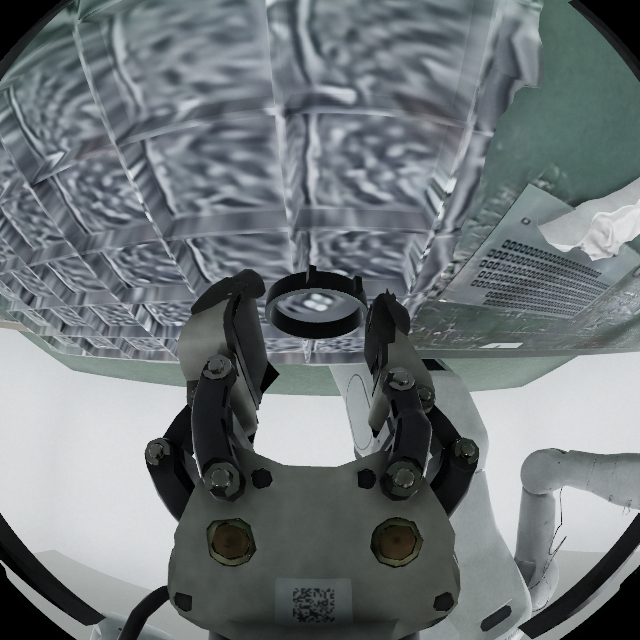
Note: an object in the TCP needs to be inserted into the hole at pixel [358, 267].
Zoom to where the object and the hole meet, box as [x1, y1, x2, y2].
[150, 120, 490, 460]
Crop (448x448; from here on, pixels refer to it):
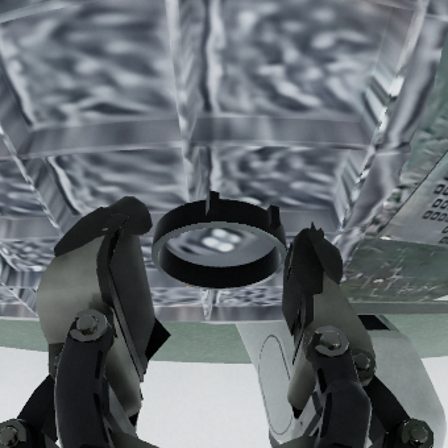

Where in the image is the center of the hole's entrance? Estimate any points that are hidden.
(275, 194)

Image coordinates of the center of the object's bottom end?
(219, 233)

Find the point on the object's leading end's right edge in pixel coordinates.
(280, 230)

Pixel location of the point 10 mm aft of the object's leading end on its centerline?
(219, 257)

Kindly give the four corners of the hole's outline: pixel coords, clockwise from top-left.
(190, 146), (367, 150), (335, 232), (199, 232)

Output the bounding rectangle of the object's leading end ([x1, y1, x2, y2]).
[158, 194, 280, 262]

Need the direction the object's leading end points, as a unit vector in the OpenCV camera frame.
[0.01, -0.88, 0.48]

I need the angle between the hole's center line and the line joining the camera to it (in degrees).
50

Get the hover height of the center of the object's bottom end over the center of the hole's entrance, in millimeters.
24.7

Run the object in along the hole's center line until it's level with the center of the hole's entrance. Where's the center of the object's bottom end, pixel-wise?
(219, 182)

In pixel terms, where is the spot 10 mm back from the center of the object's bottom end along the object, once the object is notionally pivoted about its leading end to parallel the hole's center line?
(219, 257)

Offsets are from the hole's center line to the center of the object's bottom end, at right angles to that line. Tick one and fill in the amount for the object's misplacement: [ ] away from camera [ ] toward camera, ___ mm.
Toward camera, 9.8 mm

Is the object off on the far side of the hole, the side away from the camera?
No

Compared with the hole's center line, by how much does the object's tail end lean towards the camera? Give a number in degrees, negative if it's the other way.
-1
